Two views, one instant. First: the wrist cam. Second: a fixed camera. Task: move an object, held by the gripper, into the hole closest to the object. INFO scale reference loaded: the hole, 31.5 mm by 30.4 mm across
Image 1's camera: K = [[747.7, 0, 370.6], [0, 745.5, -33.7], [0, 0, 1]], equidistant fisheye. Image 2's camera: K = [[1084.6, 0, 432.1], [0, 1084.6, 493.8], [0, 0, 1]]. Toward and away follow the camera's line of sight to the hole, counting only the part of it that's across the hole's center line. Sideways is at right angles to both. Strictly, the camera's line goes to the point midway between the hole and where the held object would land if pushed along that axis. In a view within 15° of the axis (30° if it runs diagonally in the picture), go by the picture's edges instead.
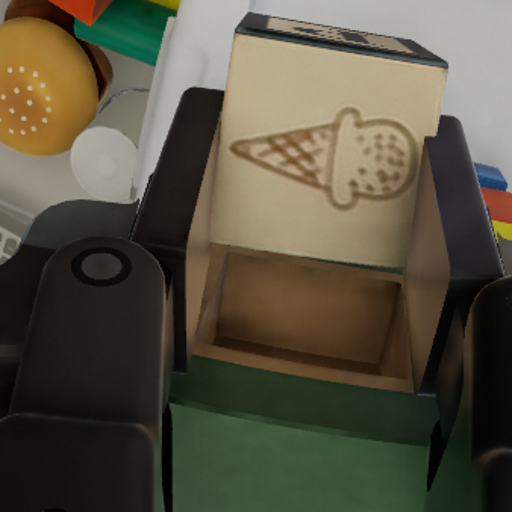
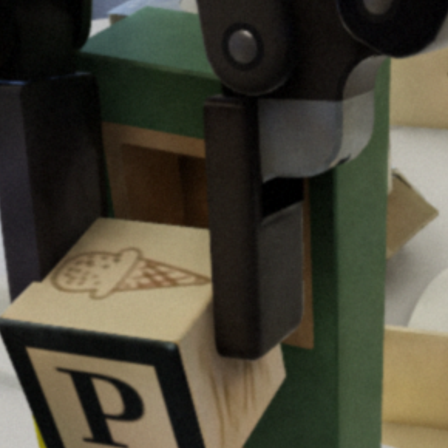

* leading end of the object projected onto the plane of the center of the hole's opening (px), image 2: (229, 263)
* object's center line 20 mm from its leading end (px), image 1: (326, 104)
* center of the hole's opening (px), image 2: (211, 240)
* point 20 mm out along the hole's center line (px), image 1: (331, 200)
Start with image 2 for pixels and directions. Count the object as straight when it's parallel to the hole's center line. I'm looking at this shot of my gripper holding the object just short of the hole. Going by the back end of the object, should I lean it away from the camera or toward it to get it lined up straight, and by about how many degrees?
Toward the camera, 3°
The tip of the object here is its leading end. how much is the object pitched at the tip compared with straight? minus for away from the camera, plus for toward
+3°
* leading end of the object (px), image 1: (304, 225)
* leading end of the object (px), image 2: (195, 298)
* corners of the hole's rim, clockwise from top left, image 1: (227, 250), (402, 282), (412, 380), (192, 341)
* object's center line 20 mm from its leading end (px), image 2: (140, 367)
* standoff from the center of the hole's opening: 13.2 mm
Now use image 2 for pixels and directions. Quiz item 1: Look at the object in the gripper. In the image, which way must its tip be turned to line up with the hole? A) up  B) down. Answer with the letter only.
B
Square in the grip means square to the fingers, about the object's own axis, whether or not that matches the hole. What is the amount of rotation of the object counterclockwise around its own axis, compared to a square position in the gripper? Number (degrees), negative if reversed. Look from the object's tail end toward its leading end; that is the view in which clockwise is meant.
1
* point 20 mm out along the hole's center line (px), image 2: (156, 293)
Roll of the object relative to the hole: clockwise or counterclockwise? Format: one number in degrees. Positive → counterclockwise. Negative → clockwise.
5
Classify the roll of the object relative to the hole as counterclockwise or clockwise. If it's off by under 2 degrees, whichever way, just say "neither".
counterclockwise
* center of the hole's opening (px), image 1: (309, 310)
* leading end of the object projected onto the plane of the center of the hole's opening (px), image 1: (291, 295)
